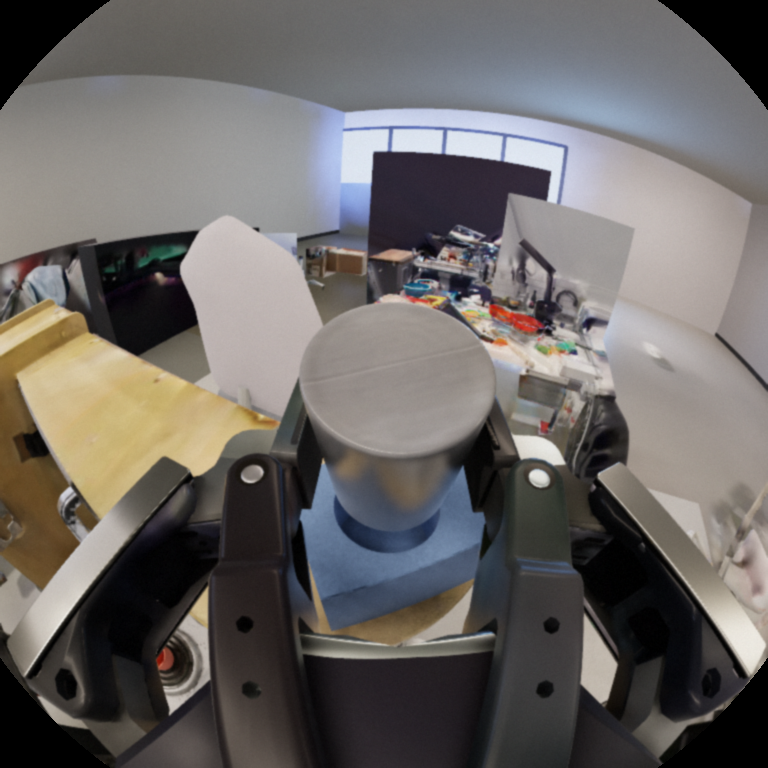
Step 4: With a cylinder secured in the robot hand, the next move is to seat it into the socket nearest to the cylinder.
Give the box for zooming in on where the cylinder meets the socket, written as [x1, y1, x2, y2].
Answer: [190, 290, 540, 640]
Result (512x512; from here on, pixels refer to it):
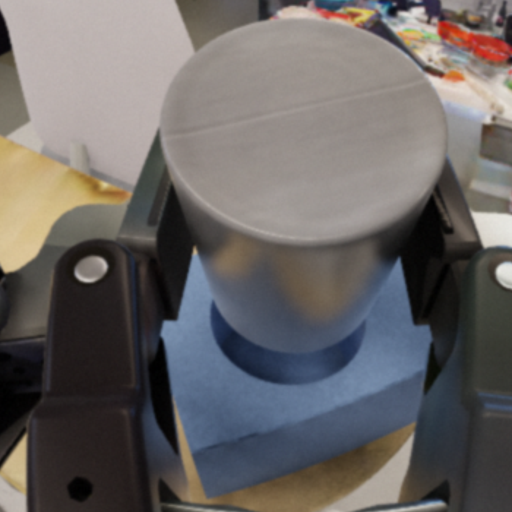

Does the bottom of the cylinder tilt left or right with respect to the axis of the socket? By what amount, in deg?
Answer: 0°

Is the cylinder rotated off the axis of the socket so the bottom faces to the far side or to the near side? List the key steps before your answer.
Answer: If it were straight, the cylinder would be seen about 40° from end-on
It's seen about 22° from end-on
Its tail end leans 40 - 22 = 18° to the near side, so its bottom points to the far side
Final answer: Far side
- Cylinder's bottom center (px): (293, 270)
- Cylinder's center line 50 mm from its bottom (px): (305, 157)
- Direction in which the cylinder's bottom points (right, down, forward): [-0.02, 0.61, 0.79]

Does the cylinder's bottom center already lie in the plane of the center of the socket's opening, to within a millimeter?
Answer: No
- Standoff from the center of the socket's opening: 20.2 mm
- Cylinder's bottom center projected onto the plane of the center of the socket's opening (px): (288, 315)
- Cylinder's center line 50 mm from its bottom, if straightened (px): (313, 98)
